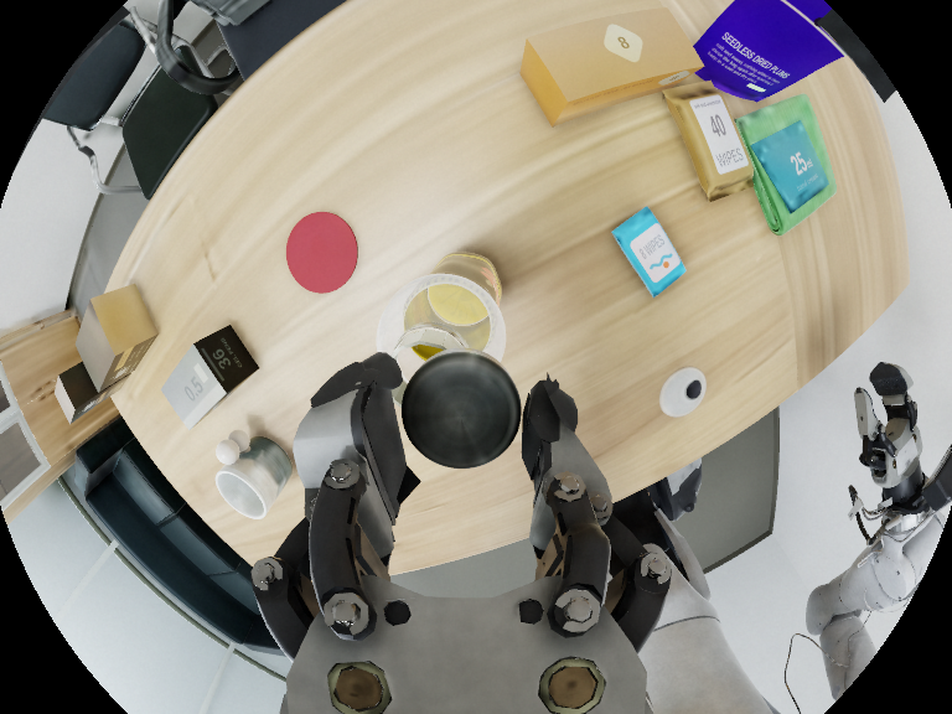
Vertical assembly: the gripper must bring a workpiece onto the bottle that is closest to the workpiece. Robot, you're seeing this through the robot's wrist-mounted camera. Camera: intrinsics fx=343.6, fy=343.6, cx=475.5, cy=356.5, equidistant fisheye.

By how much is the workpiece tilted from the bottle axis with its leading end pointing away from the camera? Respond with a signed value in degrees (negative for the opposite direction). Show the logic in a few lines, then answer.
If it were straight, the workpiece would be seen about 30° from end-on
It's seen about 14° from end-on
Its rear end leans 30 - 14 = 16° nearer to the camera, so its leading end points further from the camera
Answer: 16
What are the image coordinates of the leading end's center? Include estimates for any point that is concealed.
(462, 401)
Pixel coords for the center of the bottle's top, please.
(424, 381)
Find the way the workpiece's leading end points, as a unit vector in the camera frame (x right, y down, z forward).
[-0.01, -0.12, 0.99]
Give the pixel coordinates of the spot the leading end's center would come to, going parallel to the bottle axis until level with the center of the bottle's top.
(464, 388)
